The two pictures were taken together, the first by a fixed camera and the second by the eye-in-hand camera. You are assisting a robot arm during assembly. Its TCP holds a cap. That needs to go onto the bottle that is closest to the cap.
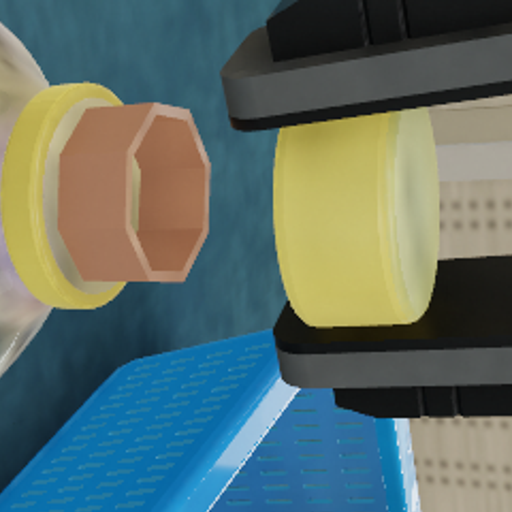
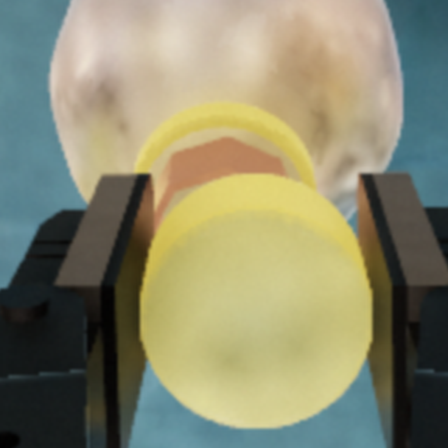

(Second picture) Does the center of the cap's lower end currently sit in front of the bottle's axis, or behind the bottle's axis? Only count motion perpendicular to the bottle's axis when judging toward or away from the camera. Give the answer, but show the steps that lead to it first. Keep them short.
The second picture: leading end at [254, 273], bottle at [222, 239]
The first picture: leading end at [303, 210], bottle at [169, 194]
Let g be the gap along the axis, d the offset away from the second picture's camera, and s the offset to the right in the second picture
s ≈ 4.6 mm
In the second picture it looks 4.3 mm out along the axis: 0.54 g + 0.84 d - 0.02 s = 4.3
In the first picture it looks 16.5 mm out along the axis: 0.88 g - 0.44 d + 0.17 s = 16.5
Solving: g = 15.5 mm, d = -4.7 mm
So: In front

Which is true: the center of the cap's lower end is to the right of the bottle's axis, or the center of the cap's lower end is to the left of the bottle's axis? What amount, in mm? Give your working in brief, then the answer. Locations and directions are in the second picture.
Leading end at [254, 273], bottle at [222, 239]
Gap along the axis ≈ 15.5 mm
Pushed straight on, it lands at [253, 212]
Its miss has a component of 31.0 px to the right
Scale that way ≈ 6.67 px/mm
Offset = 31.0 / 6.67 = 4.6 mm
So: 4.6 mm right

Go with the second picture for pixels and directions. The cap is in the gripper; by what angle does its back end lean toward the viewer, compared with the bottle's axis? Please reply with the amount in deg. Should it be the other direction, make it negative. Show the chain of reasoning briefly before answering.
Leading end at [254, 273]
10 mm back along its center line: [255, 309]
If it were straight, that would be at [255, 319]
The difference has a component of 10.0 px toward the viewer
At about 6.77 px/mm, that's 10.0 / 6.77 = 1.5 mm
Its back end leans asin(1.5 / 10) = 9° that way, so its leading end points away from the viewer
So: +9
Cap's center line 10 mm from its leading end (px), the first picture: [386, 203]
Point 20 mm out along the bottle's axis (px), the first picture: [319, 189]
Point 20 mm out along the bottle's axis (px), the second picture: [220, 323]
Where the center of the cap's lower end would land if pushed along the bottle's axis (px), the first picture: [191, 213]
